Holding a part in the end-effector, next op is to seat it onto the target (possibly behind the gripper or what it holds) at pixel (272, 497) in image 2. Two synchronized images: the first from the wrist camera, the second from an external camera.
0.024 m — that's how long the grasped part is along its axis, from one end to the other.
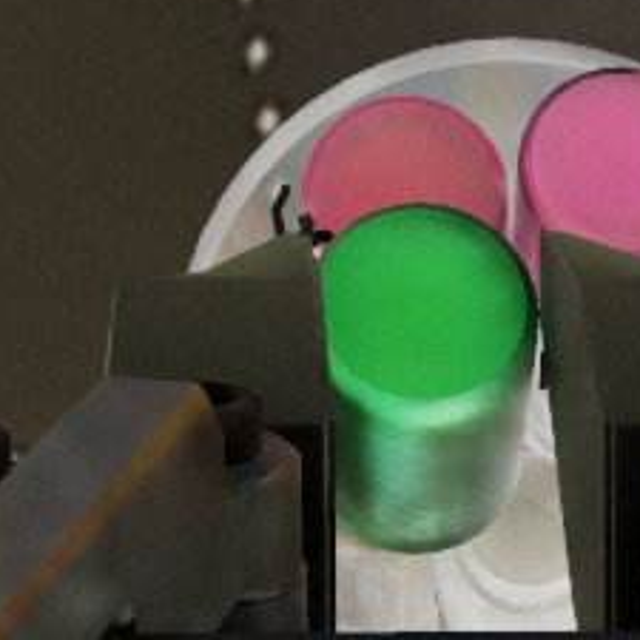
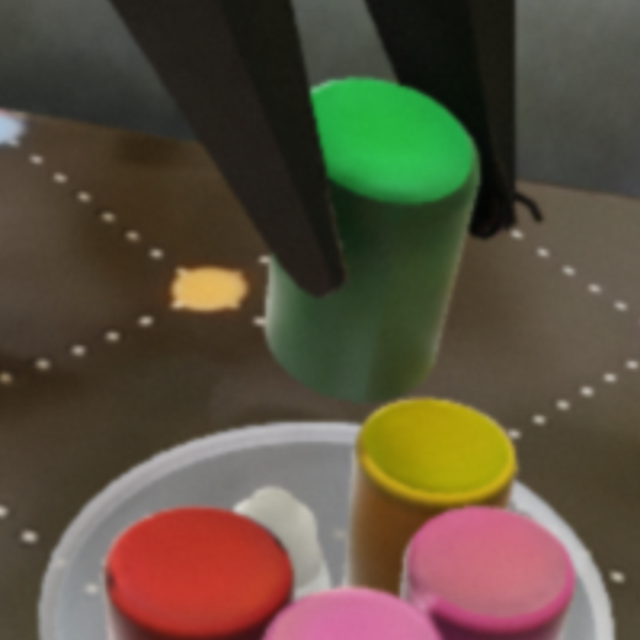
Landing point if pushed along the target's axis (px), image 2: [344, 468]
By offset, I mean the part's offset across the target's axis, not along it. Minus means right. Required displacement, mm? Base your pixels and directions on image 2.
7.1 mm
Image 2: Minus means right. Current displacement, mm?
-7.1 mm
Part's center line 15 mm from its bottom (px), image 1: [417, 357]
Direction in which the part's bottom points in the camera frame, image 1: [0.03, 0.64, 0.77]
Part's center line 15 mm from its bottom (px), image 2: [372, 218]
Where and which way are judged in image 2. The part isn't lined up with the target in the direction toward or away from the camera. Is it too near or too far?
Too far
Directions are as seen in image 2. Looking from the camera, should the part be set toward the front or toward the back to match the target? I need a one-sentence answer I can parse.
It should be set toward the front.
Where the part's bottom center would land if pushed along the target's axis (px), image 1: [415, 498]
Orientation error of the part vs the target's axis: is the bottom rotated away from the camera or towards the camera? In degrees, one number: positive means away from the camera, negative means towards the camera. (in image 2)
10.9
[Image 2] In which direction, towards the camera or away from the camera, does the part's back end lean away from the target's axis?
Towards
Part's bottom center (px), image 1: [411, 447]
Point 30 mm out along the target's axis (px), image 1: [534, 401]
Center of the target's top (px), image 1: [528, 497]
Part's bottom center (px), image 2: [352, 336]
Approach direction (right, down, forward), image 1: [0.08, 0.48, 0.87]
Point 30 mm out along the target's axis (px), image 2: [274, 238]
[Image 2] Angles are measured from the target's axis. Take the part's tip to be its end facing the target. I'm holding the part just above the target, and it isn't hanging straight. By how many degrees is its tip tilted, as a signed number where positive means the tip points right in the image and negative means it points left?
-4.1°
